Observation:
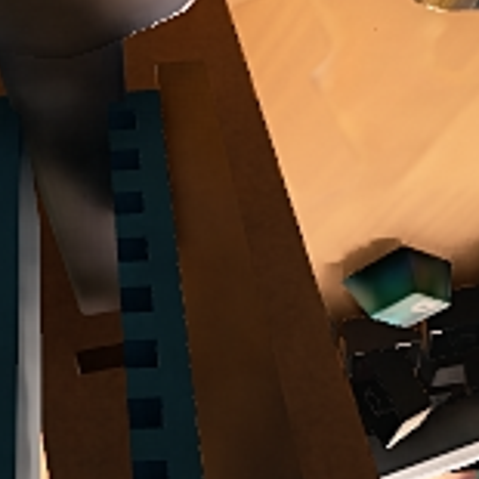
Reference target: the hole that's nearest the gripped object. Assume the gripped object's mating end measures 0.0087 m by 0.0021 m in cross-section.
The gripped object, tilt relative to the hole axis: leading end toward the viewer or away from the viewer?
toward

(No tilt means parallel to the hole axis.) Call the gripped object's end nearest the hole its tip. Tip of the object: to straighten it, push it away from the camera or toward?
Away

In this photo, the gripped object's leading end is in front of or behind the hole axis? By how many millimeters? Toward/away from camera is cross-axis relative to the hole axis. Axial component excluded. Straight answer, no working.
2.6 mm in front

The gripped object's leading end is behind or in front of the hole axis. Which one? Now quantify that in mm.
2.6 mm in front

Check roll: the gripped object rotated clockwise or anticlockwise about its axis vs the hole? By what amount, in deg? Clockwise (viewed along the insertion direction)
7 degrees clockwise

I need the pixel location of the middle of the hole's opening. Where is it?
[117, 355]

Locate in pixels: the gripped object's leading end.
[107, 306]

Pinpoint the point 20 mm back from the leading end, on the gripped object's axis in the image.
[89, 193]

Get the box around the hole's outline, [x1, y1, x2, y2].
[73, 336, 162, 374]

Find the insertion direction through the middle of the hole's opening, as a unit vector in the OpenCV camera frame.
[0.16, 0.57, 0.81]

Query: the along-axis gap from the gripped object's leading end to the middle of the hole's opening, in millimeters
18.3

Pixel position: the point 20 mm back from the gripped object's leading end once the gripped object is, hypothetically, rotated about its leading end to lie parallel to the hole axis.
[87, 202]

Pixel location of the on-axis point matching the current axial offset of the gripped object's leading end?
[103, 282]

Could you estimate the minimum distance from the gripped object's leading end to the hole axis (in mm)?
2.6
